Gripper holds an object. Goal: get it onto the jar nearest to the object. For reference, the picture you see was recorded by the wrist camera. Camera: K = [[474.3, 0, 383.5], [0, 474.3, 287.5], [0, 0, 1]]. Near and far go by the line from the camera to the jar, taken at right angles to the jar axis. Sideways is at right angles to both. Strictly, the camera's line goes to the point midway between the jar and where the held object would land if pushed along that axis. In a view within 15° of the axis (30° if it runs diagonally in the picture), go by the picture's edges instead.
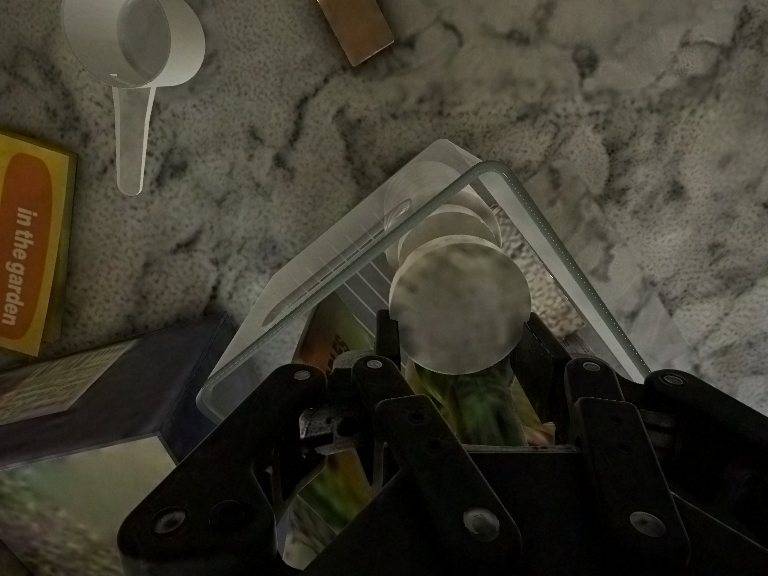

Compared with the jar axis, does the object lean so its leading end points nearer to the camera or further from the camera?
further
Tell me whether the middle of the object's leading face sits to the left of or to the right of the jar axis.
left
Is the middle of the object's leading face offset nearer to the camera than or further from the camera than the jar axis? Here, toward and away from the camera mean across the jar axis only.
further
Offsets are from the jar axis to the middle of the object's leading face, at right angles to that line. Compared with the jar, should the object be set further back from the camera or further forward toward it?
Further forward
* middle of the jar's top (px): [449, 260]
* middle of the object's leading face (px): [454, 298]
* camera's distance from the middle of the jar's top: 19.5 cm
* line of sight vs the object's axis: 21°
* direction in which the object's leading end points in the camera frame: [-0.01, -0.30, 0.95]
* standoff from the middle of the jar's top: 28.9 mm
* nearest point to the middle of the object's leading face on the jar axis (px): [460, 289]
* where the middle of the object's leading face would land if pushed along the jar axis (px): [444, 269]
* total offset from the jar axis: 4.0 mm
